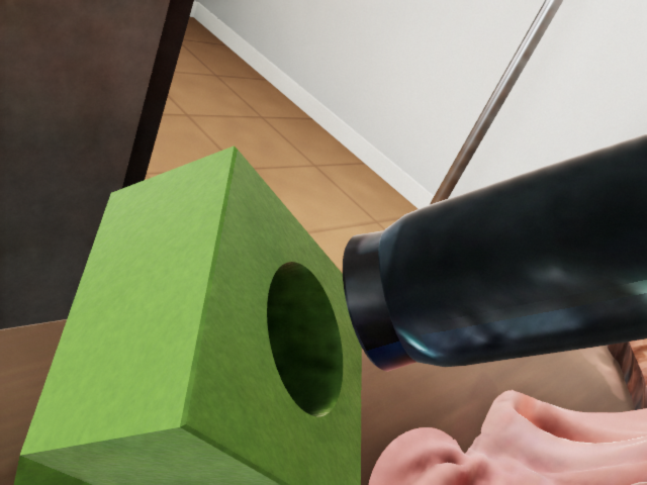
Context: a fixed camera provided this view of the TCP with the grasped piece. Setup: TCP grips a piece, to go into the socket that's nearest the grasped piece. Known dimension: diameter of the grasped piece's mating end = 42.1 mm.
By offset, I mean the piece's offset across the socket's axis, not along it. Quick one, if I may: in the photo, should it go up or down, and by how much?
Down, 5.3 mm

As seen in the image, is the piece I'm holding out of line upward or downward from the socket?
upward

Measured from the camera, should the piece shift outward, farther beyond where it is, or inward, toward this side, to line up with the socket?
Inward

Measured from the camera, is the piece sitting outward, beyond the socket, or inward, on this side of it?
Outward

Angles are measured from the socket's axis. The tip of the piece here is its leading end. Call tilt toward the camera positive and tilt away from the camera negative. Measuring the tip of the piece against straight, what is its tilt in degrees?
+2°

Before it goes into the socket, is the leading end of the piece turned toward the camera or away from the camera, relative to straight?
toward
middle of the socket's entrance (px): (308, 336)
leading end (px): (370, 302)
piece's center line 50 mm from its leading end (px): (563, 256)
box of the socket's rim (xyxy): [266, 262, 342, 416]
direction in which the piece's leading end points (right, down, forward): [-0.90, 0.26, 0.36]
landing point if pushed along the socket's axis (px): (306, 318)
